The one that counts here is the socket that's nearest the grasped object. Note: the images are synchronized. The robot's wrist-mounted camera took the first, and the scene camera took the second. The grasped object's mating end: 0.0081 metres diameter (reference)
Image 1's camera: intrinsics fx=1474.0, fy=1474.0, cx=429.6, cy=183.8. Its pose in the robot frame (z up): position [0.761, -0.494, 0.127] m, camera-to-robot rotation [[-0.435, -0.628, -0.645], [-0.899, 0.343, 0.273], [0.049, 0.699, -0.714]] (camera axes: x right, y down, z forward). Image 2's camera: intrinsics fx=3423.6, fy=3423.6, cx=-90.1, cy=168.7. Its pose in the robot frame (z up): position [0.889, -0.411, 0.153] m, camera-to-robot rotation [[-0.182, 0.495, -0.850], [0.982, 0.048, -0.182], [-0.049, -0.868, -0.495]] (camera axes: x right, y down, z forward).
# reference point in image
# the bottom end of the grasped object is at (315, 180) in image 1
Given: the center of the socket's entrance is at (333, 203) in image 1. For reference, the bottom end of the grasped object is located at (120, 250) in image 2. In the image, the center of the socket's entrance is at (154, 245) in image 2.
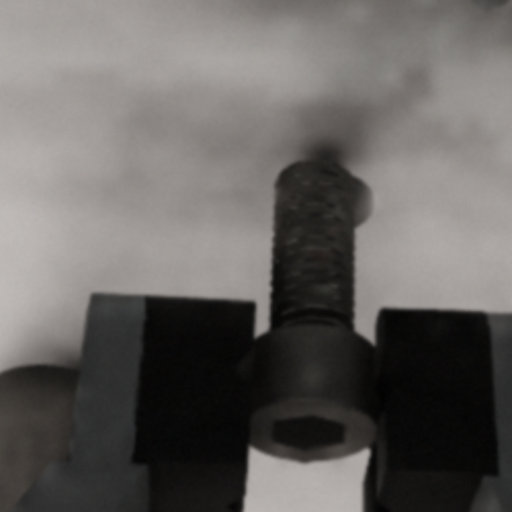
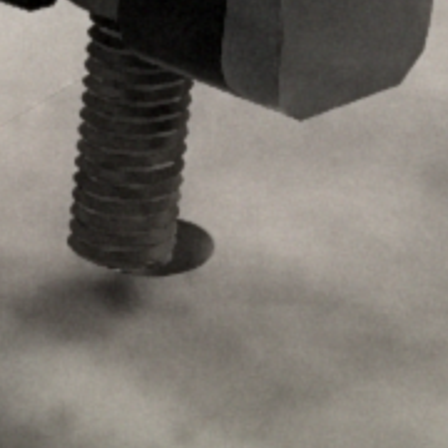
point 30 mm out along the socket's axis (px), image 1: (334, 432)
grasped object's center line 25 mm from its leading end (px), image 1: (310, 400)
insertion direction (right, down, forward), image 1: [-0.05, -0.70, 0.71]
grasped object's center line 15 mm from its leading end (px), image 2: (139, 65)
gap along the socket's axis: 3.7 mm
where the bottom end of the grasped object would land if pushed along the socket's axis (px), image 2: (121, 291)
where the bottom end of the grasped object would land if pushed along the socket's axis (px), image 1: (315, 156)

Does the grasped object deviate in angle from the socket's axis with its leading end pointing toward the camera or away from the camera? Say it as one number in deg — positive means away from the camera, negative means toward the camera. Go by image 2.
-8

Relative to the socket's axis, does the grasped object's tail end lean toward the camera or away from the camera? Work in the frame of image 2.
away

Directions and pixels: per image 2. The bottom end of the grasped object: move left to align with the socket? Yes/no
no

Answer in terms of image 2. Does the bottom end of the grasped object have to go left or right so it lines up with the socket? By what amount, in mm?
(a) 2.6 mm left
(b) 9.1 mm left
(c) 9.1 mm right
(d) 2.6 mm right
d

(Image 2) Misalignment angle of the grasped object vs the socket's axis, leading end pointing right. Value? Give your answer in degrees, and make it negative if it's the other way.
-7

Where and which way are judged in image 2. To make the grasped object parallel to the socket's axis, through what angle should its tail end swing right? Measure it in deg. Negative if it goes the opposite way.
-7

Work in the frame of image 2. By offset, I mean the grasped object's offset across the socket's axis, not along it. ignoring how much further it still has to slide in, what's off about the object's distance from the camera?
it's too close

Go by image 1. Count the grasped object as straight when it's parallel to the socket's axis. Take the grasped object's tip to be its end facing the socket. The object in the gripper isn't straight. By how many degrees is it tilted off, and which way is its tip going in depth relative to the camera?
10°, tip toward the camera

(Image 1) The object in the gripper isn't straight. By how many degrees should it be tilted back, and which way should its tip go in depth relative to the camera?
10°, tip away from the camera
